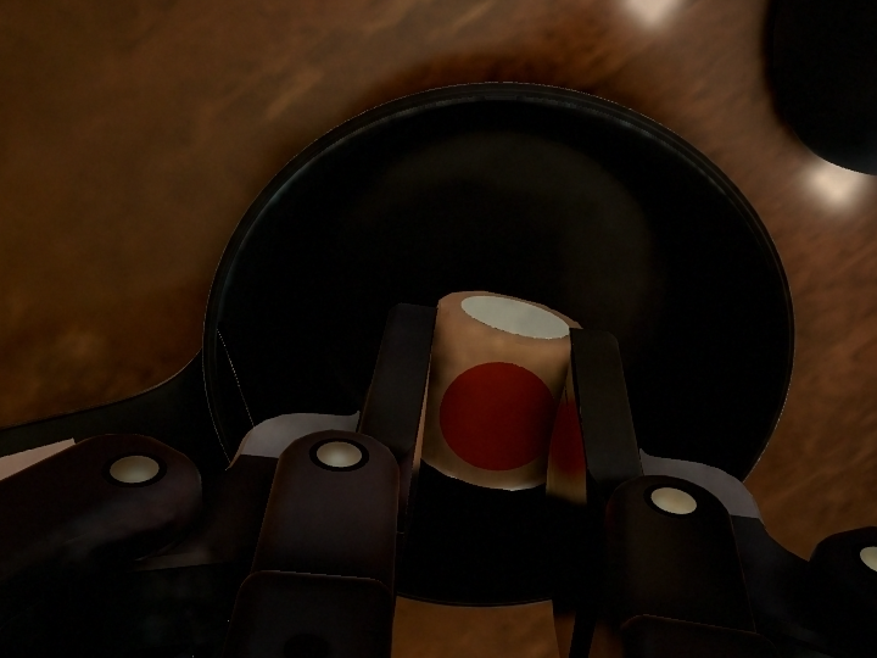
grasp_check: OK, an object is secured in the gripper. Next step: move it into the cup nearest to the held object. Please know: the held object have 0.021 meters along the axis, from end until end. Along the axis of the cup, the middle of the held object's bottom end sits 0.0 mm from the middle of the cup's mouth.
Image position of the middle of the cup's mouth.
(495, 365)
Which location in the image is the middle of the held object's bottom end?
(496, 360)
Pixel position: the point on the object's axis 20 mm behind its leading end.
(498, 412)
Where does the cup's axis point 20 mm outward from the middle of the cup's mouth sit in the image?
(498, 418)
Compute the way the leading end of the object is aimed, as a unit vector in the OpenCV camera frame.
[0.04, -0.31, 0.95]
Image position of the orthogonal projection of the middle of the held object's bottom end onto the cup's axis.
(495, 365)
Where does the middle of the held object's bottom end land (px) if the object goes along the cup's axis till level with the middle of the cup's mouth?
(496, 360)
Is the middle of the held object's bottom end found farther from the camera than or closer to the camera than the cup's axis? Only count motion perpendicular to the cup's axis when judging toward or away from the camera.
closer
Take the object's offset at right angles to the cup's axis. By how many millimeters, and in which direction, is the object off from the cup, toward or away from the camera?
1 mm toward the camera
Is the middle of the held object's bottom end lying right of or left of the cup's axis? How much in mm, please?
0 mm
